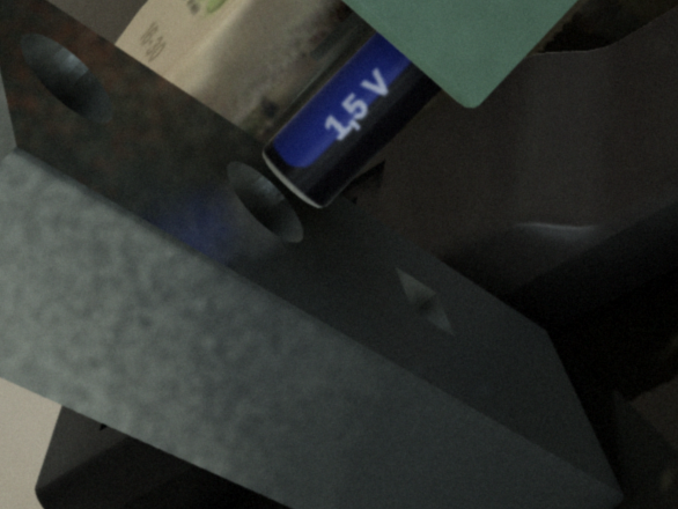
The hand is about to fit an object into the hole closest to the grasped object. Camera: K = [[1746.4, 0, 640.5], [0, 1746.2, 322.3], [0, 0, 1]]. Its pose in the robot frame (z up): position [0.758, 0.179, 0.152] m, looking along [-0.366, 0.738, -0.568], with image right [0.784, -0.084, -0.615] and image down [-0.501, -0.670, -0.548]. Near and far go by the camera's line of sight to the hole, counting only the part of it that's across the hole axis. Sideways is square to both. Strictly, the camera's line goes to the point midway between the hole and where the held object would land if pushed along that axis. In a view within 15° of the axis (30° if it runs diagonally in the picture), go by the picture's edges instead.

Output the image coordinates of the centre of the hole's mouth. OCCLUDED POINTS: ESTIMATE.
x=265, y=201
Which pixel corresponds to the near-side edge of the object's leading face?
x=284, y=186
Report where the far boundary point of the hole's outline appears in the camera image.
x=278, y=190
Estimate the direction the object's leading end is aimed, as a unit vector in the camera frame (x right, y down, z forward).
[-0.71, 0.70, 0.06]
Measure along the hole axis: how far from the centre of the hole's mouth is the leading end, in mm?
2.7 mm
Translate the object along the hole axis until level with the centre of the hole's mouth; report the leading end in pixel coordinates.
x=273, y=196
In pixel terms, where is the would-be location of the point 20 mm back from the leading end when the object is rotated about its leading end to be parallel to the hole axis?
x=409, y=76
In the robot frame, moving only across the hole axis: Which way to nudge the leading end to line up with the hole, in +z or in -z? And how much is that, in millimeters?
+z, 1.5 mm
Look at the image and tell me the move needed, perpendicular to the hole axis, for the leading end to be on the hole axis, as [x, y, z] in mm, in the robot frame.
[0.5, -3.0, 1.5]
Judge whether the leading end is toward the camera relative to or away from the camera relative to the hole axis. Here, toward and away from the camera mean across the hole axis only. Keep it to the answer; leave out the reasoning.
away
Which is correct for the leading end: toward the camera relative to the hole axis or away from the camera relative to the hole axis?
away
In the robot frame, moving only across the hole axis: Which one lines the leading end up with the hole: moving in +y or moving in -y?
-y
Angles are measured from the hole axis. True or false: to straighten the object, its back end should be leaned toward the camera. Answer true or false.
true
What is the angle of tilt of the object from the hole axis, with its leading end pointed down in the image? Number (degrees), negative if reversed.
4
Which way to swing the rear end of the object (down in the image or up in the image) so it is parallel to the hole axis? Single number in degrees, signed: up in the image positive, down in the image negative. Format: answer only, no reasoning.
-4
